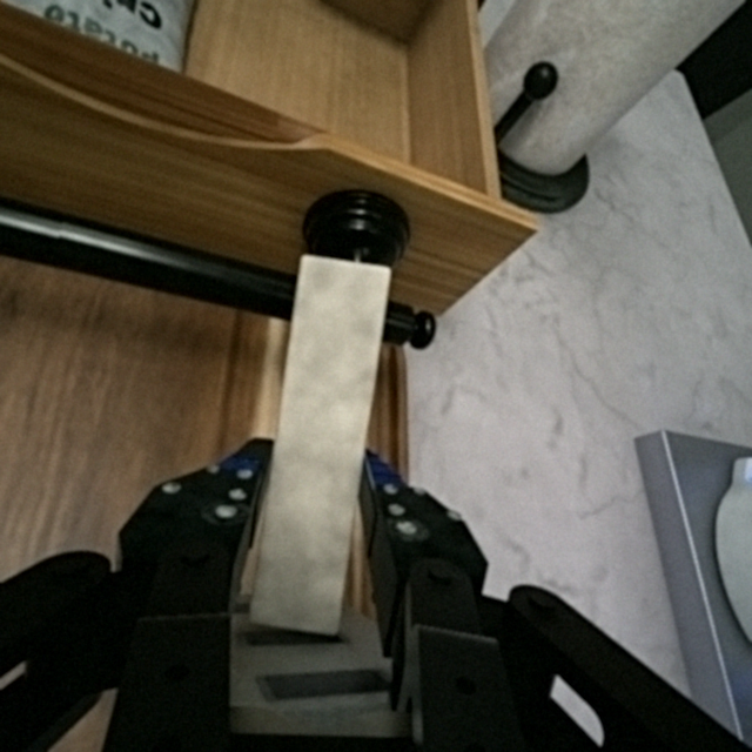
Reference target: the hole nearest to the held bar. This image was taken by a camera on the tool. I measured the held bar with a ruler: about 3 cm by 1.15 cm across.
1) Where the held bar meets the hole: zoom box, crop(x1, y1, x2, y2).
crop(70, 330, 480, 740)
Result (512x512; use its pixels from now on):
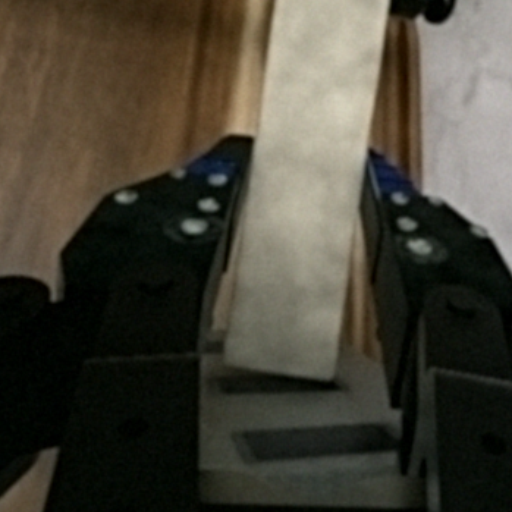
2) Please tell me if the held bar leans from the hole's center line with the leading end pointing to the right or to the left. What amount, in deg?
Left, 1 deg
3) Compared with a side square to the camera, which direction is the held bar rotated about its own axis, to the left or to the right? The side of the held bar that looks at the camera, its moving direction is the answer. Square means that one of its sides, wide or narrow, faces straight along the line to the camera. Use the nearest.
Left
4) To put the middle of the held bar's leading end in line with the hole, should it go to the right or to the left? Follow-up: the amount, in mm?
Right, 0.3 mm
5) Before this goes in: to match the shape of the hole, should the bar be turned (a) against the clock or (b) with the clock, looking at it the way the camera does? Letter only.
a
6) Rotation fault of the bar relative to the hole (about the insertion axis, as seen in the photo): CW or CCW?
CW
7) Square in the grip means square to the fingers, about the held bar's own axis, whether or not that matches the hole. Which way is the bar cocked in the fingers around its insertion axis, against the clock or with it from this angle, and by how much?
With the clock, 8°
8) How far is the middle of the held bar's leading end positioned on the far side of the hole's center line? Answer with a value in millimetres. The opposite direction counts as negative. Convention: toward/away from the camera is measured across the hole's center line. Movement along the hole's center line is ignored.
-0.1
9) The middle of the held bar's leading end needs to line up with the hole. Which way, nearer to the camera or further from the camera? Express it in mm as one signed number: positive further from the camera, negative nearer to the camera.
0.1
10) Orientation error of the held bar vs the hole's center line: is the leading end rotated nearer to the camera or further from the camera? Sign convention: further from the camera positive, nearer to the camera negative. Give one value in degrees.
14
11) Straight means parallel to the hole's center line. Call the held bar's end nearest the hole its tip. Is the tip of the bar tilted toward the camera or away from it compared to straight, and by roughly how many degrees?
Away from the camera, 14°
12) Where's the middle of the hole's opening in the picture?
(278, 383)
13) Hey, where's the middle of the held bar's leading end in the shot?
(280, 364)
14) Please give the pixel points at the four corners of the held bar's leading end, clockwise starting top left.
(231, 346), (335, 361), (332, 383), (220, 367)
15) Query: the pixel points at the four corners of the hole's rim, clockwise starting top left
(213, 377), (326, 374), (344, 390), (222, 394)
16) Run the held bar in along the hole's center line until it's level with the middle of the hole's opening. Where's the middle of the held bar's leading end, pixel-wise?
(277, 383)
